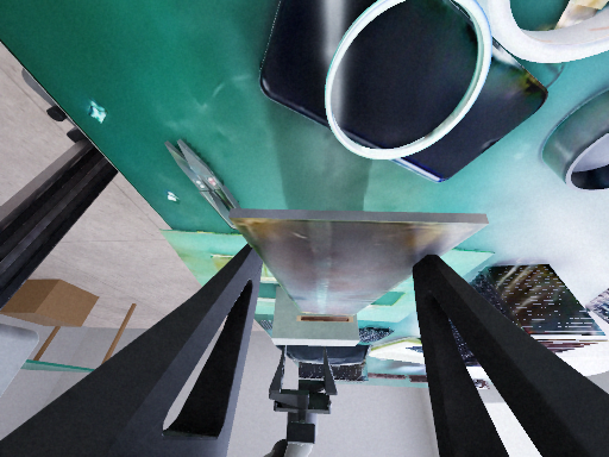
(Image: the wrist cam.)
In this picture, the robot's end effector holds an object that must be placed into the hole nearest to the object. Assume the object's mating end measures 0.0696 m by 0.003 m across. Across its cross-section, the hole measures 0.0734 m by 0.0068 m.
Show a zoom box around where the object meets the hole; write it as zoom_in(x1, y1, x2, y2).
zoom_in(240, 150, 440, 350)
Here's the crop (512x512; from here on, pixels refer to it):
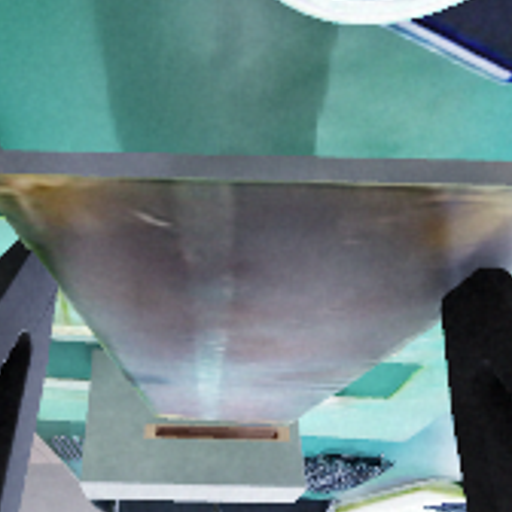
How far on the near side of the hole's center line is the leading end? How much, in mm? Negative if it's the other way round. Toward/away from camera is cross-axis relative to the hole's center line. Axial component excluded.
6.9
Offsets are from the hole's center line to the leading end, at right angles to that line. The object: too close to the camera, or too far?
Too close
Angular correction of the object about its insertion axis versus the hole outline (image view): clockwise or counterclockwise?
counterclockwise
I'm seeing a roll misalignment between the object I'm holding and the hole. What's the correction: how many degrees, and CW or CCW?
2.9° CCW
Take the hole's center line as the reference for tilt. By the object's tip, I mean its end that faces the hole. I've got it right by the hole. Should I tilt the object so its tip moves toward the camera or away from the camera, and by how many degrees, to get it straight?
Tip toward the camera, 12.3°
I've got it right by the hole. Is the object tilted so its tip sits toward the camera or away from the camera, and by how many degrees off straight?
Tip away from the camera, 12.3°
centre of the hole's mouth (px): (217, 432)
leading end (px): (221, 418)
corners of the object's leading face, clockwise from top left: (155, 411), (288, 419), (288, 425), (155, 417)
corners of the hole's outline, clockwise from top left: (155, 425), (277, 428), (279, 439), (155, 437)
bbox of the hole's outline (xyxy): [155, 425, 279, 439]
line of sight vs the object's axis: 5.7°
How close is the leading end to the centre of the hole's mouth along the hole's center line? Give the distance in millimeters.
Hard to tell from this far: about 18 to 56 mm. A closer look would settle it.
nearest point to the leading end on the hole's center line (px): (225, 405)
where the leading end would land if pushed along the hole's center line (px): (213, 443)
